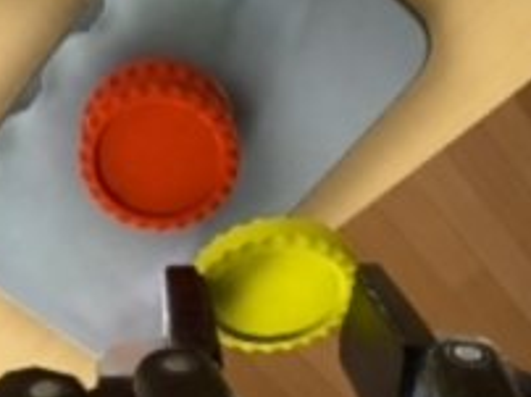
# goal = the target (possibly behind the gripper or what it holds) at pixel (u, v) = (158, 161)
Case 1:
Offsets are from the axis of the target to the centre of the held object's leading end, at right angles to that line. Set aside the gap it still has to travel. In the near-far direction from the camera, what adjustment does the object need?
Move it nearer the camera.
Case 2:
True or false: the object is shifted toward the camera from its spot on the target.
False
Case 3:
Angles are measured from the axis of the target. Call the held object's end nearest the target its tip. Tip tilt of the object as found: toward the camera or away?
As found, the tip is tilted 16° toward the camera.
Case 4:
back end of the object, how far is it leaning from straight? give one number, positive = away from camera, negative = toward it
+16°
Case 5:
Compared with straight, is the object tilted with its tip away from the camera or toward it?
It's tilted with its tip toward the camera.
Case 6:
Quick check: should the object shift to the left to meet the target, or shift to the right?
It should shift to the left.
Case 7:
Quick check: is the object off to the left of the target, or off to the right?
It's off to the right.
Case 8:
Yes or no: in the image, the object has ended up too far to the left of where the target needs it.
No
